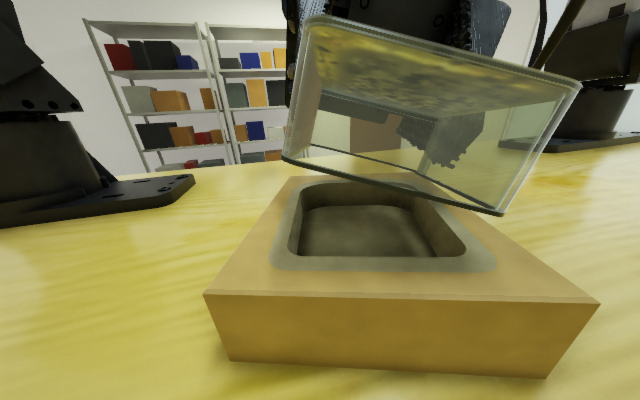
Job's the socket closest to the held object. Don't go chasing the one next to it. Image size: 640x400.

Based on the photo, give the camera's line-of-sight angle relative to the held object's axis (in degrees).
84°
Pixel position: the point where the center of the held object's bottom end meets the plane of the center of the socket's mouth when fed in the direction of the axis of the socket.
x=367, y=213
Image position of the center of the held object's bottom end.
x=369, y=166
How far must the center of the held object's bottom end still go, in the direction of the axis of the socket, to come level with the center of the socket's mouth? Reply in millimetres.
17.6 mm
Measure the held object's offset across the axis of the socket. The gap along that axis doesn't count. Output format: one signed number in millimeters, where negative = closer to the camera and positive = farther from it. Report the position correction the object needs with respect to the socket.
6.1
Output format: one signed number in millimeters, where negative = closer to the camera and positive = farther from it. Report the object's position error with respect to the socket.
-6.1
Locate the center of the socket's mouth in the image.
x=361, y=206
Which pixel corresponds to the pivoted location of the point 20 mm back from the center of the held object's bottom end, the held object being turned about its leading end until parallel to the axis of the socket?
x=372, y=99
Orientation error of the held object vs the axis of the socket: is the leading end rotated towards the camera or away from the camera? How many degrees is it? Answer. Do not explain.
Towards, 8°
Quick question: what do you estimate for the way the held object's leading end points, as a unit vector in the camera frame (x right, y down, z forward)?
[-0.23, 0.92, 0.33]
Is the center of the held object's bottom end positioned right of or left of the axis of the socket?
Right
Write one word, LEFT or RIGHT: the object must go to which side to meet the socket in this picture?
LEFT
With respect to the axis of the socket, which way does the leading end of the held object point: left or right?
Left
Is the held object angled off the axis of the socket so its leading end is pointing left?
Yes
